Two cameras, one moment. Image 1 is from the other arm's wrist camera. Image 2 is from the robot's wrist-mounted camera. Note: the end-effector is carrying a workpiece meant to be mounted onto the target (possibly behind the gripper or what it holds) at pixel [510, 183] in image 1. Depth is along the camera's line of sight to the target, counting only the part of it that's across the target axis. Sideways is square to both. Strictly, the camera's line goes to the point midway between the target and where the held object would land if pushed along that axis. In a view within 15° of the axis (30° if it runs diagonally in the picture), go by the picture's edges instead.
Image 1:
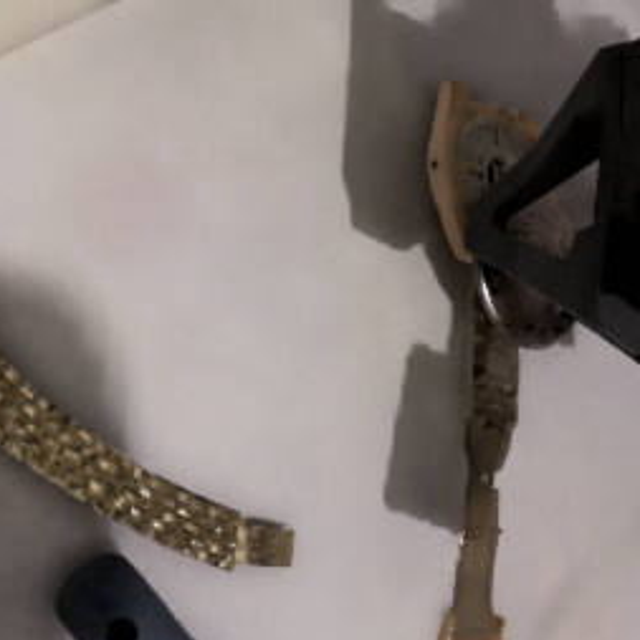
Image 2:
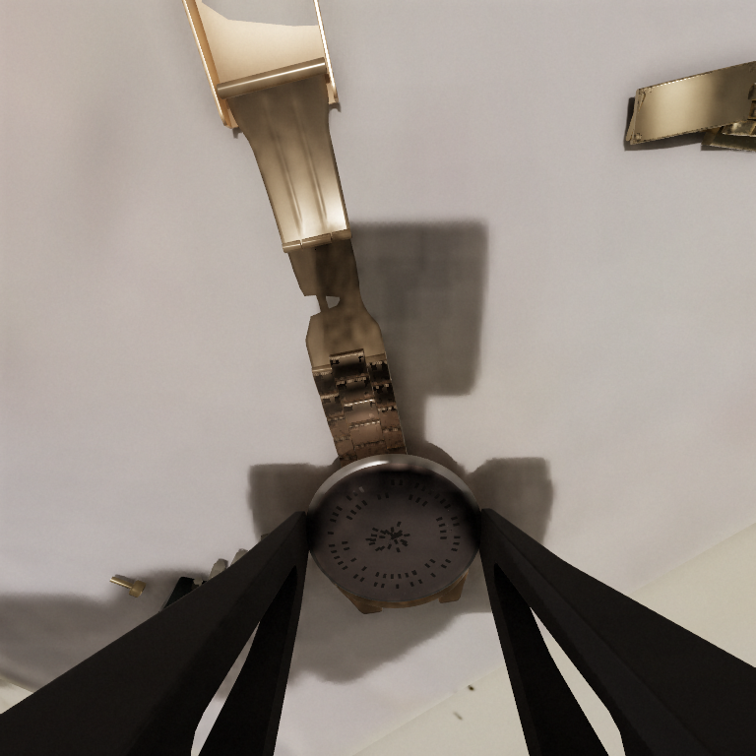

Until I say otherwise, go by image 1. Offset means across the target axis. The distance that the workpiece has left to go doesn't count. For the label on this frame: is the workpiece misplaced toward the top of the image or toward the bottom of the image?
Bottom

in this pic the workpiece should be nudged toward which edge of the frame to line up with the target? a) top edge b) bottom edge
a

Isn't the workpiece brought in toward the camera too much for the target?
Yes

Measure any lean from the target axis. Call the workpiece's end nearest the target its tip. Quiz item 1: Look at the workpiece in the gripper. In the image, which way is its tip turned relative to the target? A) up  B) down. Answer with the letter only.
A

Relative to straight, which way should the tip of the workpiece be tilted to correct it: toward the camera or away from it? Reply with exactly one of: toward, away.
toward

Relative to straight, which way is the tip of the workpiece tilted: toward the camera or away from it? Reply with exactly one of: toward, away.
away

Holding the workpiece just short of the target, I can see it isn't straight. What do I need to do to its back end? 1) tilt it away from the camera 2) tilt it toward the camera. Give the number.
1
